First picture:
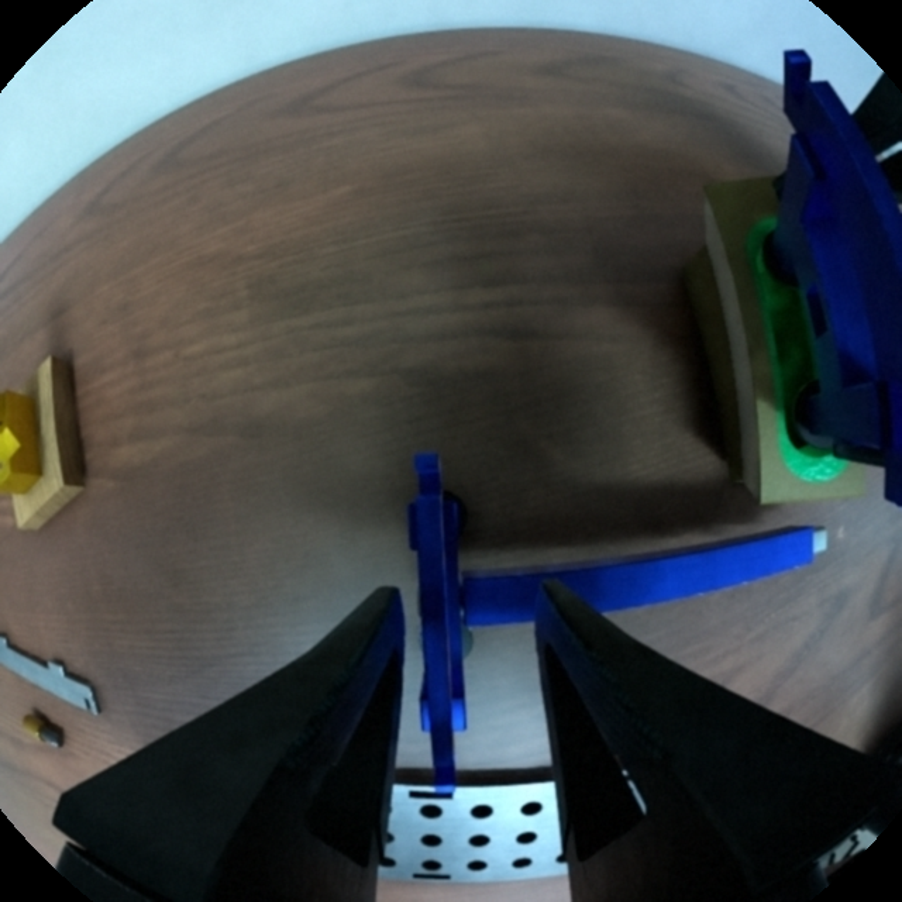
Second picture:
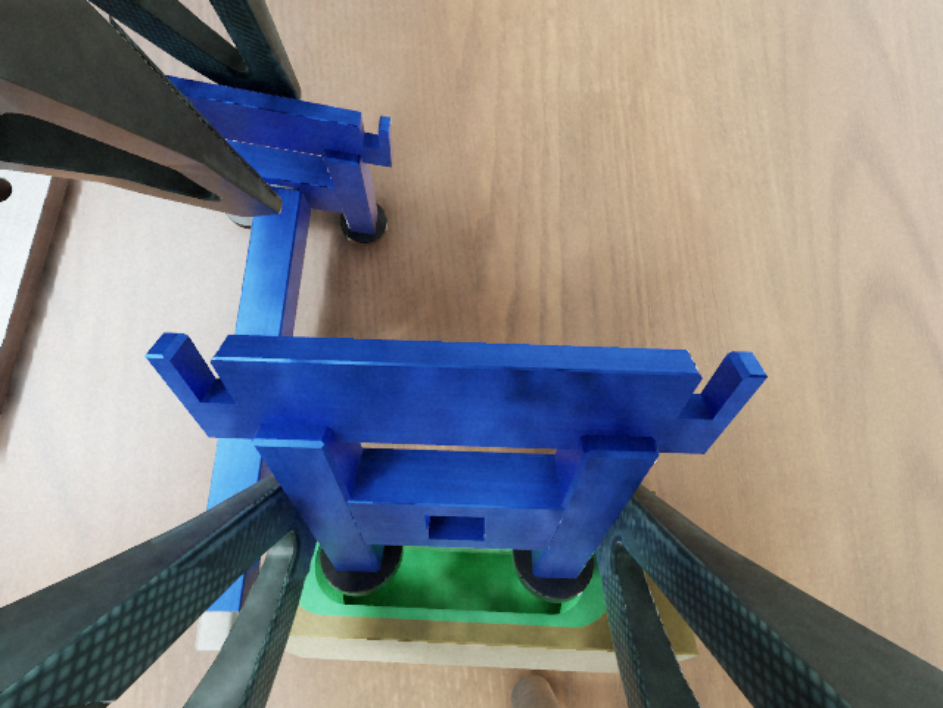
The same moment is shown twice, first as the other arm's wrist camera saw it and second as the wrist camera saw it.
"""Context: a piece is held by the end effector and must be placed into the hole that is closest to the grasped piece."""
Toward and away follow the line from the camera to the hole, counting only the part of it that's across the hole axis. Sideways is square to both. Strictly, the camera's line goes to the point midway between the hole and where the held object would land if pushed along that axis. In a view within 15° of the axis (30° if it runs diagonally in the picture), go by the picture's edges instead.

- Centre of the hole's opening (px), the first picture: (807, 342)
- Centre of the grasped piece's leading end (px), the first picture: (809, 334)
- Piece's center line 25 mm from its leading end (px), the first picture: (827, 317)
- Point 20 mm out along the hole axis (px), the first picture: (823, 329)
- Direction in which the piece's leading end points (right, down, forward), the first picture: [0.61, -0.08, 0.79]
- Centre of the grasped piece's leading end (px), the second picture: (457, 555)
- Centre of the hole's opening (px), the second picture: (451, 558)
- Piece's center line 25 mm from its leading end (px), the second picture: (457, 517)
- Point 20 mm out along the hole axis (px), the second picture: (450, 534)
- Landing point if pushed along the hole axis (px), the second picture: (457, 559)
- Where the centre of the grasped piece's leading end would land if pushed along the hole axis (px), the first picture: (806, 336)

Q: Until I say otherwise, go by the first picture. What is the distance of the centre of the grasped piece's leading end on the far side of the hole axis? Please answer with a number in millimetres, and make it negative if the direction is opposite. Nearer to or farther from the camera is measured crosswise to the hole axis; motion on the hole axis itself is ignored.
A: 1.0

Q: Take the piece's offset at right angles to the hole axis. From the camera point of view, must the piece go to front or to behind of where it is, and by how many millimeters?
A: To front, 1.0 mm

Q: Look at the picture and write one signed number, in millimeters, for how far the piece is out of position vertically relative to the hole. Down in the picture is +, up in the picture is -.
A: -1.6 mm

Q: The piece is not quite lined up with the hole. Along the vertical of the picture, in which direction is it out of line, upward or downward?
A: Upward

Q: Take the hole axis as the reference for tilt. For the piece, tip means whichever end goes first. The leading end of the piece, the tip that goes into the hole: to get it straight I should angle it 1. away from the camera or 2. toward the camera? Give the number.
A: 2

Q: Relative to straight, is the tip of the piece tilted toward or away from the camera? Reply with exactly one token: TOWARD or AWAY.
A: AWAY
